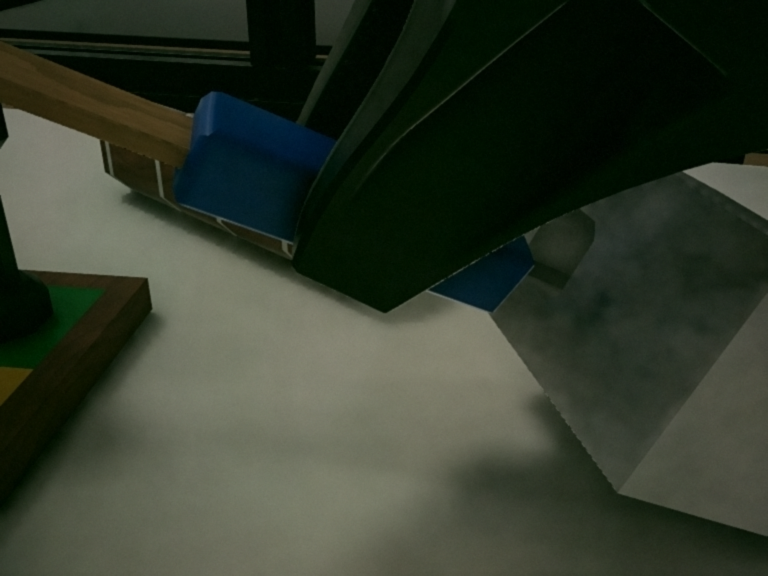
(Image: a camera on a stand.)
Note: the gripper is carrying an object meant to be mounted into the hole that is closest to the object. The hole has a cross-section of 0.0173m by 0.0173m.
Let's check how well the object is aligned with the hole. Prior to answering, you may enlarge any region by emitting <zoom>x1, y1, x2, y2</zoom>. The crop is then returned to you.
<zoom>180, 0, 620, 440</zoom>
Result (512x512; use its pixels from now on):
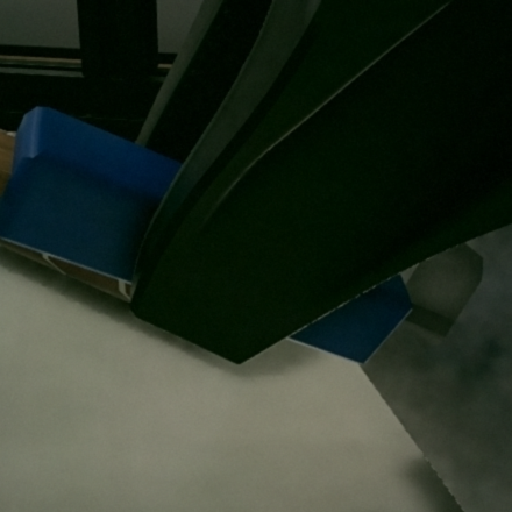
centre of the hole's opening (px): (437, 288)
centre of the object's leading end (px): (383, 311)
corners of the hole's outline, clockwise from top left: (442, 224), (491, 264), (431, 357), (390, 309)
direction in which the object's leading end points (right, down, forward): [0.86, 0.30, 0.41]
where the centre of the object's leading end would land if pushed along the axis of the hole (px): (407, 321)
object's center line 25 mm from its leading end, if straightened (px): (257, 258)

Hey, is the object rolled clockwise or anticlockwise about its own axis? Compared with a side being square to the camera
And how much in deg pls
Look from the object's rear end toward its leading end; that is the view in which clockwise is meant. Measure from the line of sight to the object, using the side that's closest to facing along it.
32° clockwise

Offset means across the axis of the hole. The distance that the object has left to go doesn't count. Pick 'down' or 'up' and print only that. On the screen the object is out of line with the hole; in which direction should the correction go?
up

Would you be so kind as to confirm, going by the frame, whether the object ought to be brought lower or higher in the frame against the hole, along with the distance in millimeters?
Higher, 7.0 mm

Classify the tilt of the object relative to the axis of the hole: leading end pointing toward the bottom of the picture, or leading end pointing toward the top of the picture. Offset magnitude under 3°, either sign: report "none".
none

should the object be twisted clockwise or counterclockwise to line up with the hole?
counterclockwise

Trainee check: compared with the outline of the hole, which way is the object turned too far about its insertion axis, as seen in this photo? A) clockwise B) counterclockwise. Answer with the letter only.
A

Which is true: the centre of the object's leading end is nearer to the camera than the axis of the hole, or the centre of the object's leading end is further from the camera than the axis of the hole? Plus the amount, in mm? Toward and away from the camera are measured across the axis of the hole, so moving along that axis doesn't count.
4.1 mm further
